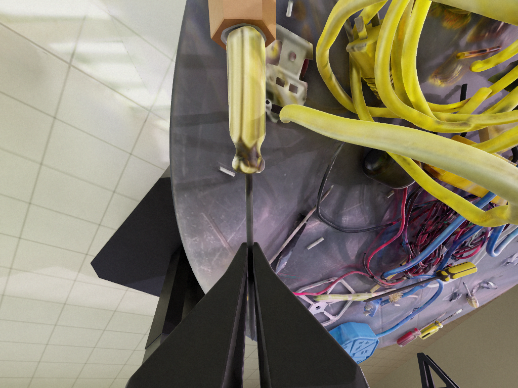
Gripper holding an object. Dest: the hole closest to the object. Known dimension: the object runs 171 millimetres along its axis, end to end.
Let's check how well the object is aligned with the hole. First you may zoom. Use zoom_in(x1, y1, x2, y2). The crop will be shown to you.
zoom_in(130, 0, 360, 230)
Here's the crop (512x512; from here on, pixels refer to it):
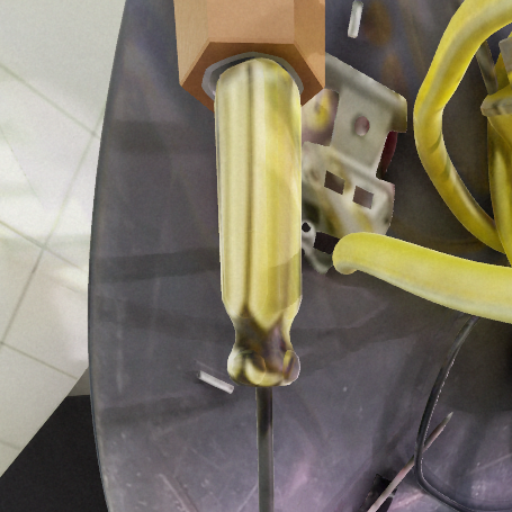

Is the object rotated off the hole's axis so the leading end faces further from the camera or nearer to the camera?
Further

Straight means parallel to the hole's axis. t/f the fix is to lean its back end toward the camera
false

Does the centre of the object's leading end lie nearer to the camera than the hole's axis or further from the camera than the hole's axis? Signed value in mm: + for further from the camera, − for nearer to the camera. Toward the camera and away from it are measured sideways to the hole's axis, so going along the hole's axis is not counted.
-5

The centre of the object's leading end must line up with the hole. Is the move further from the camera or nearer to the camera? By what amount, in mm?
5 mm further

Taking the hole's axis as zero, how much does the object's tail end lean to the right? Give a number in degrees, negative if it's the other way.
-1

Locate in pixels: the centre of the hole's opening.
[253, 87]

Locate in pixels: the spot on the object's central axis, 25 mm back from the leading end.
[260, 203]

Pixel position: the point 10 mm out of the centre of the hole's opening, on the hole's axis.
[254, 138]

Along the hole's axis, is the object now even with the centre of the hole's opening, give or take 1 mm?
Yes

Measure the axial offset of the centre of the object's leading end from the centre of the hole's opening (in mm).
0

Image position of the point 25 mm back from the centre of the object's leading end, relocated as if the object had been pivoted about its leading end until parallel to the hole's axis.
[261, 205]

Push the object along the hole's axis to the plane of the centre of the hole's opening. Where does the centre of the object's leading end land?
[257, 72]
